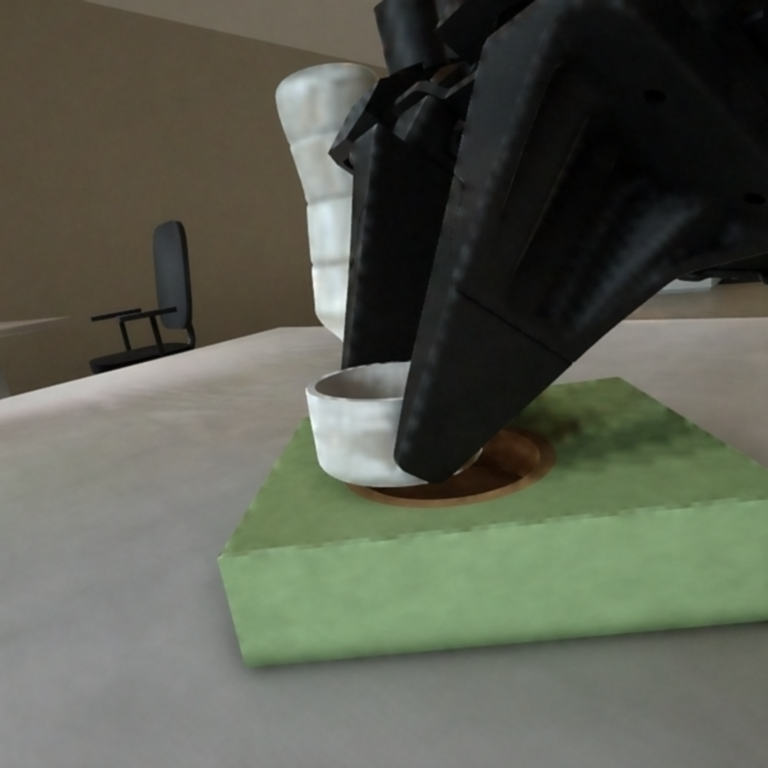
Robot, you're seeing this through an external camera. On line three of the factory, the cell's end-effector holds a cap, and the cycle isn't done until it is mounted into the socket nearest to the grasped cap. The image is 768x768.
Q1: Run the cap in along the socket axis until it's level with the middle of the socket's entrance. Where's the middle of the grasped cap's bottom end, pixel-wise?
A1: (401, 461)
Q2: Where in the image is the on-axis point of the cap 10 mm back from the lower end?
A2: (397, 417)
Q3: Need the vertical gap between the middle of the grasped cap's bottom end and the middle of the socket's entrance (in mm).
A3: 1.1
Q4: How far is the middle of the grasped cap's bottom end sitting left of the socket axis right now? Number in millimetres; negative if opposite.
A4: 10.7
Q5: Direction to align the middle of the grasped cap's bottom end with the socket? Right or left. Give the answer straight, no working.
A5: right
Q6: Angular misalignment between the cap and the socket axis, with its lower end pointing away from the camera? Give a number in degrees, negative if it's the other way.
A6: -1
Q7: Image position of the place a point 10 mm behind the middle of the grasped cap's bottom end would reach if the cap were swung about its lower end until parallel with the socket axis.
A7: (394, 417)
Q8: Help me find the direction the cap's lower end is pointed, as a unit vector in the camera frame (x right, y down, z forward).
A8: [0.09, 0.97, 0.24]
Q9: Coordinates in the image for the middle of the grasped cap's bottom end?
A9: (400, 457)
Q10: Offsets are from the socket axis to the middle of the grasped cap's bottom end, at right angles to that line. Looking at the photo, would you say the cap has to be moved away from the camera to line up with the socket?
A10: No
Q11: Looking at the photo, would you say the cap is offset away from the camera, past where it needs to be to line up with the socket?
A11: Yes
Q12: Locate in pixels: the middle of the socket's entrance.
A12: (446, 458)
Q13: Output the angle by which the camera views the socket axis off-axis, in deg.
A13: 67
